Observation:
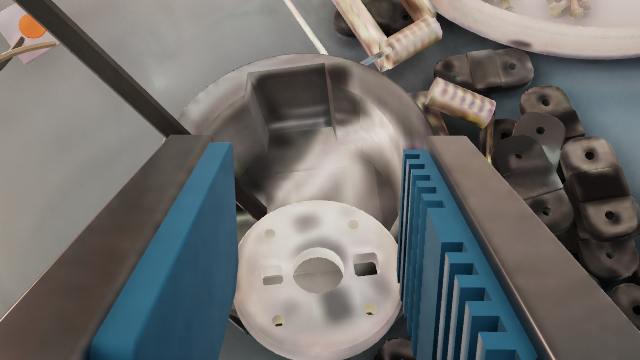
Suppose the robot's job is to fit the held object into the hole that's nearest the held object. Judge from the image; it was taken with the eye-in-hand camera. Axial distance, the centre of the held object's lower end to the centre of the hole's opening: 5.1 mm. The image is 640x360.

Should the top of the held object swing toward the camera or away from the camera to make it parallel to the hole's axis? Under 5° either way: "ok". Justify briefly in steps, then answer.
Lower end at [317, 279]
10 mm back along its center line: [317, 243]
If it were straight, that would be at [311, 260]
The difference has a component of 14.9 px away from the camera
At about 7.08 px/mm, that's 14.9 / 7.08 = 2.1 mm
Its top leans asin(2.1 / 10) = 12° that way, so its lower end points toward the camera
=> Toward
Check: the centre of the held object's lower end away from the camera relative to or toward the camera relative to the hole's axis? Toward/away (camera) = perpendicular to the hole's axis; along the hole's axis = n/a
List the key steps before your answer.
Lower end at [317, 279], hole at [294, 174]
Gap along the axis ≈ 5.1 mm
Pushed straight in, it lands at [320, 287]
Its miss has a component of 115.3 px toward the camera
Scale that way ≈ 5.74 px/mm
Offset = 115.3 / 5.74 = 20.1 mm
=> Toward
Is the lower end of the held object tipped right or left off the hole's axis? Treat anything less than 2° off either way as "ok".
Left
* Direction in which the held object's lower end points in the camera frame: [0.00, 0.62, 0.79]
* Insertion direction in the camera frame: [0.09, 0.40, 0.91]
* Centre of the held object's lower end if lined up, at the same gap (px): [290, 161]
